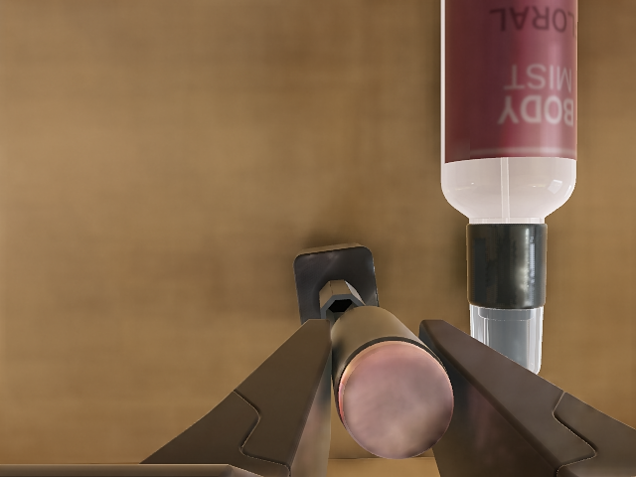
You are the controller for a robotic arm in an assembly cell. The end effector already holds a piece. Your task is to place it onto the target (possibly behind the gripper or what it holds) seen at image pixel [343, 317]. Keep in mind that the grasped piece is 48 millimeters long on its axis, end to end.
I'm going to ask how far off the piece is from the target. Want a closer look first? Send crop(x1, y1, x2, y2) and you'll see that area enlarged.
crop(280, 250, 450, 420)
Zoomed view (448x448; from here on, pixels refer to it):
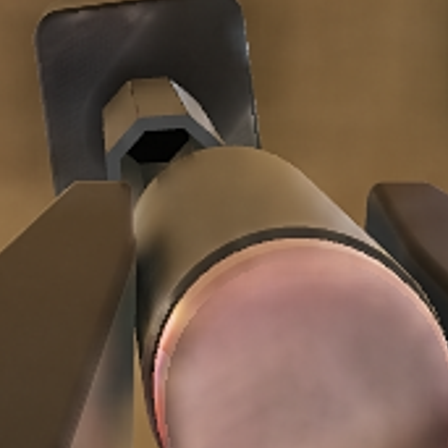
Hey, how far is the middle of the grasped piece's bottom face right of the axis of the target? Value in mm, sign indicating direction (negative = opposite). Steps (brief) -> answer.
Leading end at [231, 252], target at [167, 175]
Gap along the axis ≈ 30.0 mm
Pushed straight on, it lands at [203, 189]
Its miss has a component of 36.5 px right
Scale that way ≈ 10.0 px/mm
Offset = 36.5 / 10.0 = 3.6 mm
So: 3.6
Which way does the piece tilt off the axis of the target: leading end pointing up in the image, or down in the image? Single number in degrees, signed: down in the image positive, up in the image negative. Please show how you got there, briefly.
Leading end at [231, 252]
30 mm back along its center line: [272, 331]
If it were straight, that would be at [276, 354]
The difference has a component of 22.8 px up in the image
At about 16.31 px/mm, that's 22.8 / 16.31 = 1.4 mm
Its back end leans asin(1.4 / 30) = 3° that way, so its leading end points down in the image
So: 3
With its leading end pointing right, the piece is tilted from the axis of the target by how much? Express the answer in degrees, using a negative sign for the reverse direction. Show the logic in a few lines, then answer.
Leading end at [231, 252]
30 mm back along its center line: [272, 331]
If it were straight, that would be at [276, 354]
The difference has a component of 4.5 px left
At about 16.39 px/mm, that's 4.5 / 16.39 = 0.3 mm
Its back end leans asin(0.3 / 30) = 1° that way, so its leading end points right
So: 1
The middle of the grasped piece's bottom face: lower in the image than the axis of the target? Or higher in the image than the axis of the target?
lower
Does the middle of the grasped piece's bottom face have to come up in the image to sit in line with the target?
yes
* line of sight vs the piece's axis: 10°
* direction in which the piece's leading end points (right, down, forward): [0.00, 0.02, 1.00]
